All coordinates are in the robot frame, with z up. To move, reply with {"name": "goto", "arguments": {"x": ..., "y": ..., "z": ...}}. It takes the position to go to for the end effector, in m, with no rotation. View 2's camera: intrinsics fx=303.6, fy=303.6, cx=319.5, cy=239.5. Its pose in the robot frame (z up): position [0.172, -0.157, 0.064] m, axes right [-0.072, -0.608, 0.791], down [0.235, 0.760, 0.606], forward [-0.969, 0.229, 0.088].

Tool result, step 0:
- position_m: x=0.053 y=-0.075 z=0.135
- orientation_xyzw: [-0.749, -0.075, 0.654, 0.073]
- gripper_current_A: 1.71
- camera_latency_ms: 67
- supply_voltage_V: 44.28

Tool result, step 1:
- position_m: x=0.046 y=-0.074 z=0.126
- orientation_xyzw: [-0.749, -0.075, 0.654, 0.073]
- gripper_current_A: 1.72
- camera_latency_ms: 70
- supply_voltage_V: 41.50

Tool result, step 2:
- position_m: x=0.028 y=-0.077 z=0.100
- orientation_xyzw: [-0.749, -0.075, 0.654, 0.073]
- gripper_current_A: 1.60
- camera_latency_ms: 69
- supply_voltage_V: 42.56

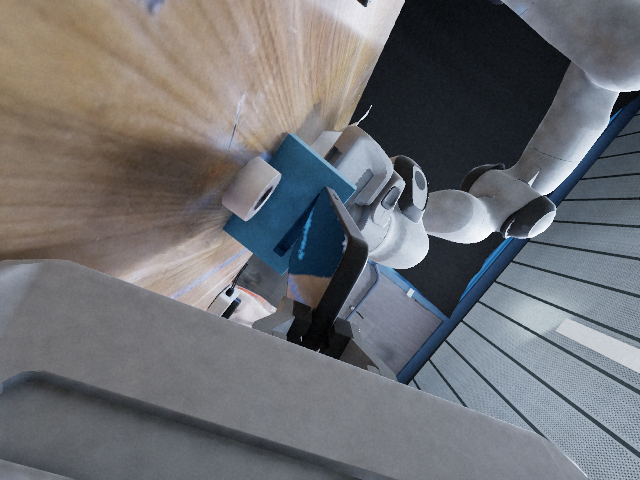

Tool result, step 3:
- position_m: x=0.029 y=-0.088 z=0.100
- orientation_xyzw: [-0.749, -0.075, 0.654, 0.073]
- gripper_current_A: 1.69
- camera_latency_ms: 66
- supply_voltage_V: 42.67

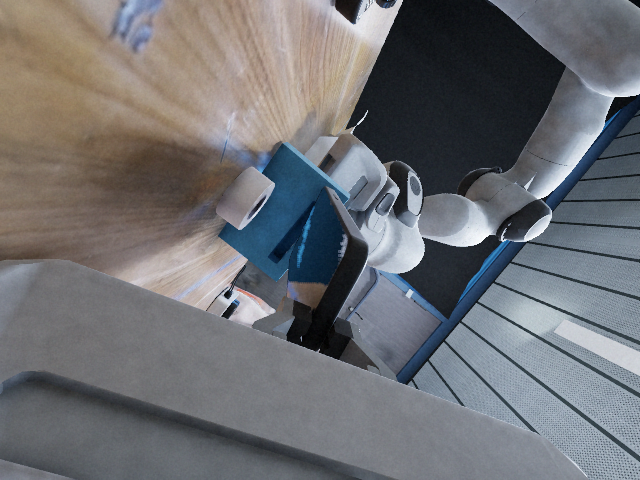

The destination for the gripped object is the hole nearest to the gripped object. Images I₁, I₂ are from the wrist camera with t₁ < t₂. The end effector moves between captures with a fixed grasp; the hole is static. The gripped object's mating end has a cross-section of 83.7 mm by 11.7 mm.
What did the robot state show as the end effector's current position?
x=0.029 y=-0.088 z=0.100
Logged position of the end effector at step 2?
x=0.028 y=-0.077 z=0.100
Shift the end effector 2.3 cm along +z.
{"name": "goto", "arguments": {"x": 0.029, "y": -0.088, "z": 0.123}}
